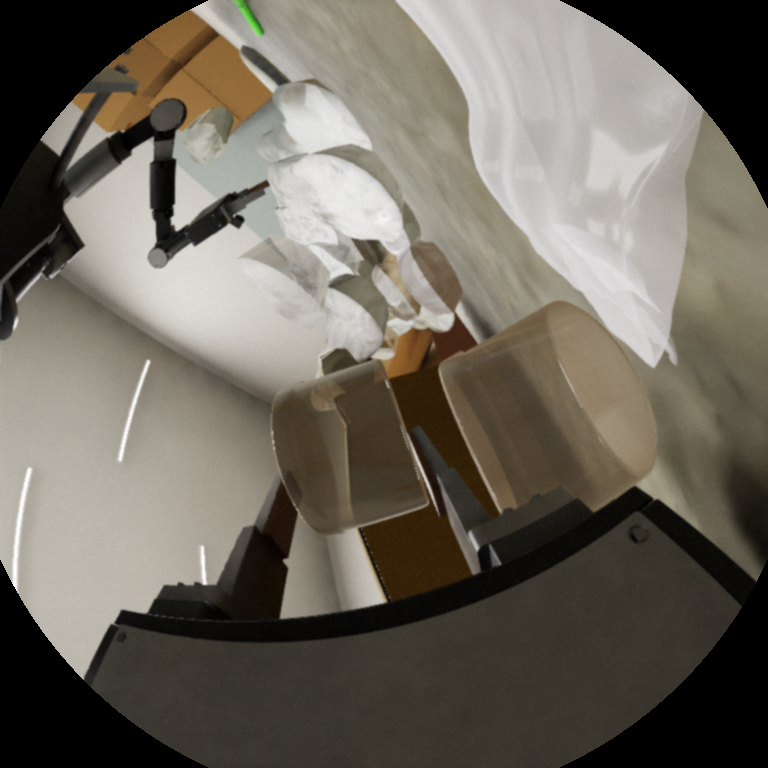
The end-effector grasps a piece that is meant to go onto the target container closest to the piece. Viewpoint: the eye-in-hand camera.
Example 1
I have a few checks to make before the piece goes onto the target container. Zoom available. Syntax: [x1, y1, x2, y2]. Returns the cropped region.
[220, 260, 670, 710]
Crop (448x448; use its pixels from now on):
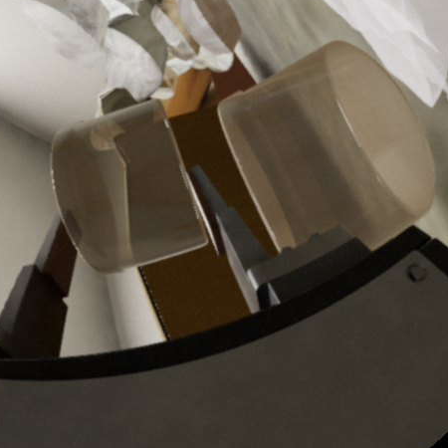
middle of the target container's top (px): [266, 193]
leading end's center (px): [184, 170]
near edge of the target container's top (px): [259, 215]
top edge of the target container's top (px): [220, 105]
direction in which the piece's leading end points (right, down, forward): [0.95, -0.32, -0.01]
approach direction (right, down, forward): [0.82, -0.49, -0.30]

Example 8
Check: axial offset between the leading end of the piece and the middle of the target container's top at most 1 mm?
no
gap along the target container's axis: 39.1 mm
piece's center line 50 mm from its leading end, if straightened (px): [119, 203]

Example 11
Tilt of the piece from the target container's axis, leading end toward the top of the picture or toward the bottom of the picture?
down

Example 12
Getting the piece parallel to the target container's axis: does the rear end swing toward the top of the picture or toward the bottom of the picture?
down

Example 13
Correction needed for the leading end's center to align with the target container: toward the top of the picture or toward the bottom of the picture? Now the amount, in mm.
down, 30.1 mm

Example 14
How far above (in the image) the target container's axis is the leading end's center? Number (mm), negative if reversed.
30.1

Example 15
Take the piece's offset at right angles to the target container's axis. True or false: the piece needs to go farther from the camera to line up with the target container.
False

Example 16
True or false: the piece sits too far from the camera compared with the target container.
True

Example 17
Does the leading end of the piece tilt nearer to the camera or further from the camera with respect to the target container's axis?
further

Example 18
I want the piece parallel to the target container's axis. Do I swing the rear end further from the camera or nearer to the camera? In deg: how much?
further, 20°
